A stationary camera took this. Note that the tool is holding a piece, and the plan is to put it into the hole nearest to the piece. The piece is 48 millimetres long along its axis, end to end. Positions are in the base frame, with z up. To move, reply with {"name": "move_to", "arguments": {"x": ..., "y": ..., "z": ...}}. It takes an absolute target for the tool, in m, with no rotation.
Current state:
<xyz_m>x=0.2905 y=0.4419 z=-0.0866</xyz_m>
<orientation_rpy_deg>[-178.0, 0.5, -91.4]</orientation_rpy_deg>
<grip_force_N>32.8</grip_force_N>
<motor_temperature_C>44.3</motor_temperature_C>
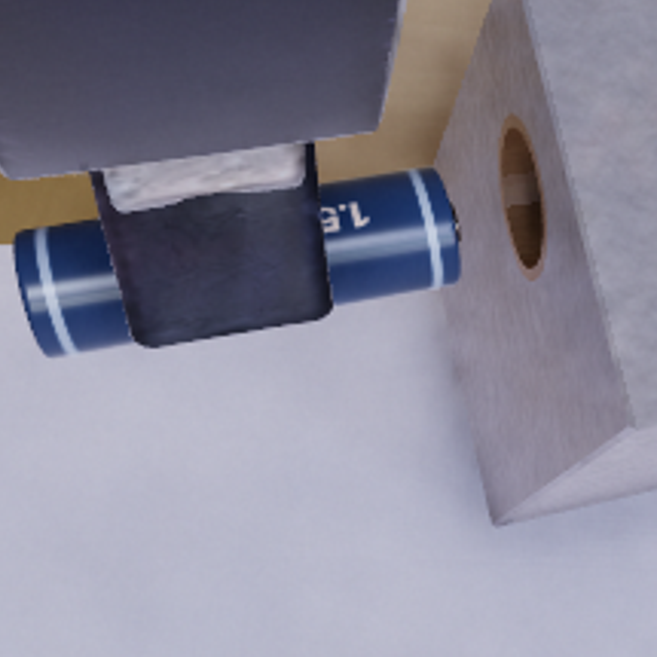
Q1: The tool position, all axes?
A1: x=0.2905 y=0.4419 z=-0.0866
